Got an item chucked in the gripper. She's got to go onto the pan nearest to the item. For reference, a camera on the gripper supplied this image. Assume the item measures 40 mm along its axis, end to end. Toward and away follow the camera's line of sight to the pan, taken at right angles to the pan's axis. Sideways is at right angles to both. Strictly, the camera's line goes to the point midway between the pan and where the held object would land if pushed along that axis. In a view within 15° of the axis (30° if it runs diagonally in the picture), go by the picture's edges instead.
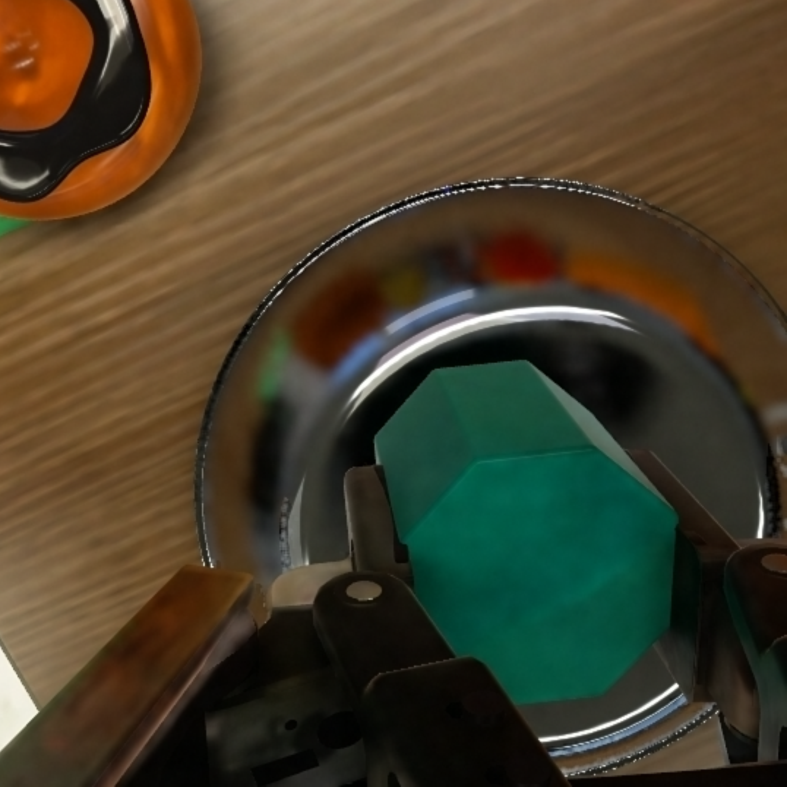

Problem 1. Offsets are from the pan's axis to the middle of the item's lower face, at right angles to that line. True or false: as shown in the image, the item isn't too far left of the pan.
False
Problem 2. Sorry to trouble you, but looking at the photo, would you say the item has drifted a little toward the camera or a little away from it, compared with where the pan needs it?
toward
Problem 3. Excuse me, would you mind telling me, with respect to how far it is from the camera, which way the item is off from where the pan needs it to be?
Too near the camera
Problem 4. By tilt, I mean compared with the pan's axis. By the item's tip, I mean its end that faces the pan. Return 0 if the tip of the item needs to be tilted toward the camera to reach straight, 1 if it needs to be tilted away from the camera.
1
